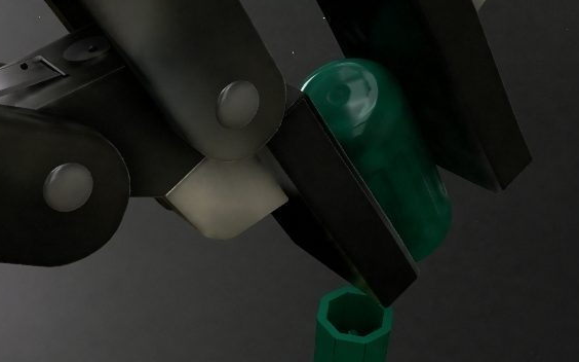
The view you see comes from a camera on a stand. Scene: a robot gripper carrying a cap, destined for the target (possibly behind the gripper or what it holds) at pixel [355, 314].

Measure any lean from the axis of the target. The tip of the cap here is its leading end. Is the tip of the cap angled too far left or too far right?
Too far right

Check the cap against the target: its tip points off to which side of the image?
Right

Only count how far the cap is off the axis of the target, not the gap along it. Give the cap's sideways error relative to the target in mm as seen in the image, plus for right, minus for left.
+4 mm

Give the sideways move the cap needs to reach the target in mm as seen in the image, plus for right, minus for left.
-4 mm

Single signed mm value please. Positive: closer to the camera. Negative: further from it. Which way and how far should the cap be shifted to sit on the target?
4

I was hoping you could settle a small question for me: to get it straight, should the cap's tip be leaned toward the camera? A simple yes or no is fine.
Yes

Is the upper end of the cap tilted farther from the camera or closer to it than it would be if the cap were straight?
closer
